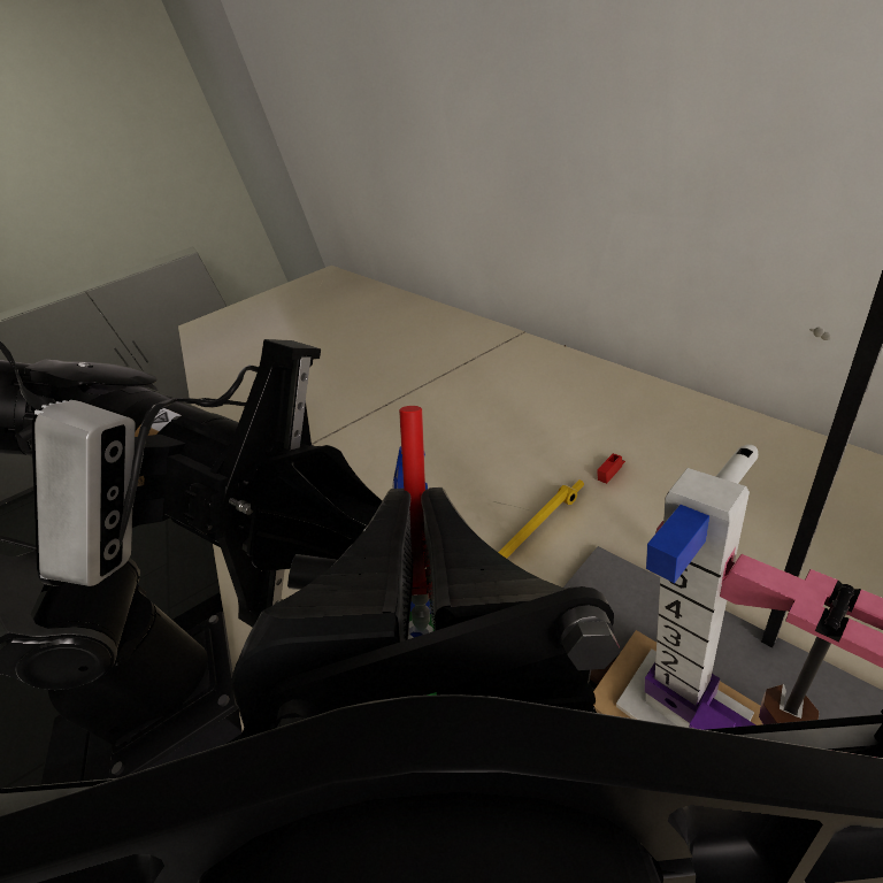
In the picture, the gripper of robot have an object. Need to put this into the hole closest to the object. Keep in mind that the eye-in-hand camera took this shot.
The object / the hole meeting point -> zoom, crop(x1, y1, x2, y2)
crop(390, 560, 510, 680)
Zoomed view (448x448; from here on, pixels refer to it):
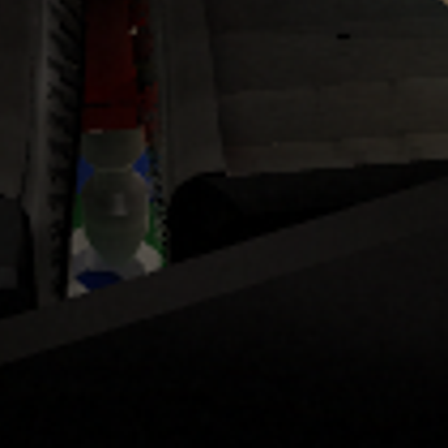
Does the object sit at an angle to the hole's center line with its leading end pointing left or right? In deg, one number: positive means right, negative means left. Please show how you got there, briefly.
Leading end at x=117, y=256
20 mm back along its center line: x=108, y=75
If it were straight, that would be at x=163, y=75
The difference has a component of 52.6 px left
At about 11.43 px/mm, that's 52.6 / 11.43 = 4.6 mm
Its tail end leans asin(4.6 / 20) = 13° that way, so its leading end points right
Final answer: 13
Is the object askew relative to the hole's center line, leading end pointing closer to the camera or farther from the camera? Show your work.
If it were straight, the object would be seen about 49° from end-on
It's seen about 46° from end-on
Its tail end leans 49 - 46 = 3° closer to the camera, so its leading end points farther from the camera
Final answer: farther
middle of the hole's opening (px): x=109, y=272
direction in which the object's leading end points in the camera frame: [0.02, 0.93, 0.36]
